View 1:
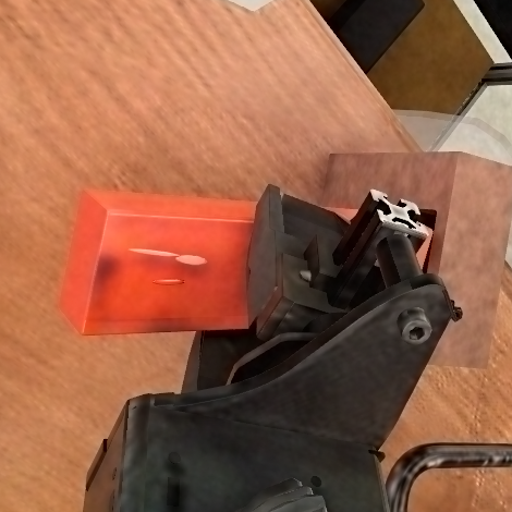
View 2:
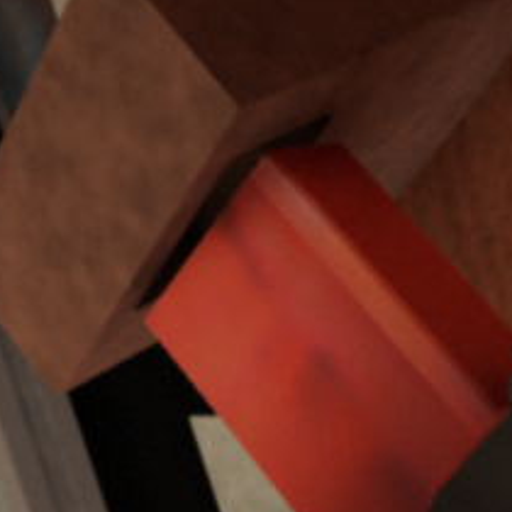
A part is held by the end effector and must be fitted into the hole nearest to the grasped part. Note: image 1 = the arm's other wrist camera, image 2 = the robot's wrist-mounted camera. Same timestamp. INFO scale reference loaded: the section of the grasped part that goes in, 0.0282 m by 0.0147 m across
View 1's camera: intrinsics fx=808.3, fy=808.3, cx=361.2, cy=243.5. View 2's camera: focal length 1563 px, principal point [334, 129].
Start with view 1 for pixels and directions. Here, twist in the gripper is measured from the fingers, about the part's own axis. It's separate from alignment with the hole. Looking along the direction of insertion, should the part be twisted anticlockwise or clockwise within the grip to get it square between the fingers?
clockwise

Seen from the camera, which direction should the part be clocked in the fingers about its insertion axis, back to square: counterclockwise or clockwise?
clockwise

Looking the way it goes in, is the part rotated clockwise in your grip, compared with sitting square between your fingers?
No

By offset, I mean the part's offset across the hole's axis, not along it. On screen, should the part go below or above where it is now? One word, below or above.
above

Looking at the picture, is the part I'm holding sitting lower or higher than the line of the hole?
lower

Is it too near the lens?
Yes

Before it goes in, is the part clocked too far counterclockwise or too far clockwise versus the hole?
clockwise

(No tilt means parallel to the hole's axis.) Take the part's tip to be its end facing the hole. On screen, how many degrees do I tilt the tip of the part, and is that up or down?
5°, down

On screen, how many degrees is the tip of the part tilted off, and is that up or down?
5°, up

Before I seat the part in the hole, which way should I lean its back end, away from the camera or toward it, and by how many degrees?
Away from the camera, by 6 degrees.

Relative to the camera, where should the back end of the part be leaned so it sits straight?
Away from the camera
